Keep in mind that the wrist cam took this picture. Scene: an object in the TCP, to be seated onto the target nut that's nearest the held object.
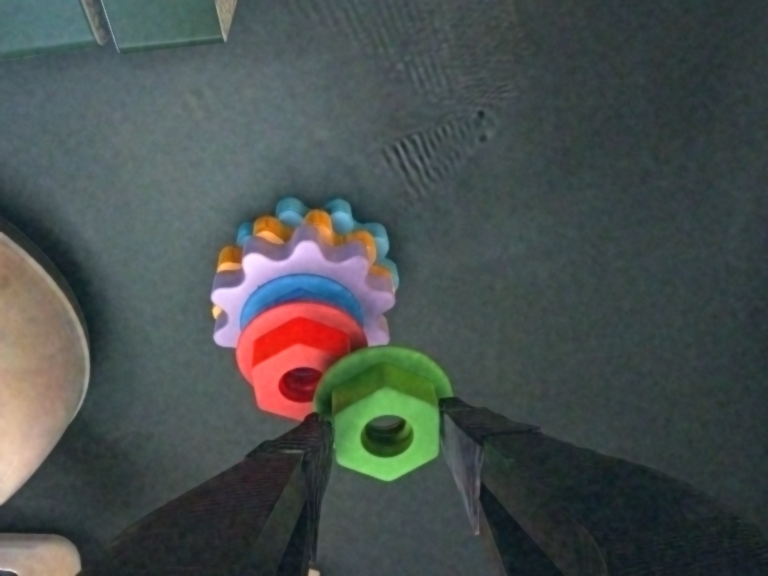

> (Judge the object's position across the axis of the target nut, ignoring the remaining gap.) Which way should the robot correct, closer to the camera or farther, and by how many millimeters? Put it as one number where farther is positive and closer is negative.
-3.3 mm
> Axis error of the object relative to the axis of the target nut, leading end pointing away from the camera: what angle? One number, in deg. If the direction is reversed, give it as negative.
+11
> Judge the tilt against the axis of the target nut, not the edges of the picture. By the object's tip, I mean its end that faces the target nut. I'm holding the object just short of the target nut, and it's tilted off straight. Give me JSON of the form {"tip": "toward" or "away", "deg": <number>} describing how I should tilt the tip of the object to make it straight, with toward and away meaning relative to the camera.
{"tip": "toward", "deg": 11}
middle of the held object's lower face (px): [382, 402]
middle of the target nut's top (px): [303, 386]
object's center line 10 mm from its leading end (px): [386, 428]
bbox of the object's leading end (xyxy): [313, 342, 452, 457]
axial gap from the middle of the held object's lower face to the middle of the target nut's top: 4.7 mm
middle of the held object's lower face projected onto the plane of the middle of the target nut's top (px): [381, 388]
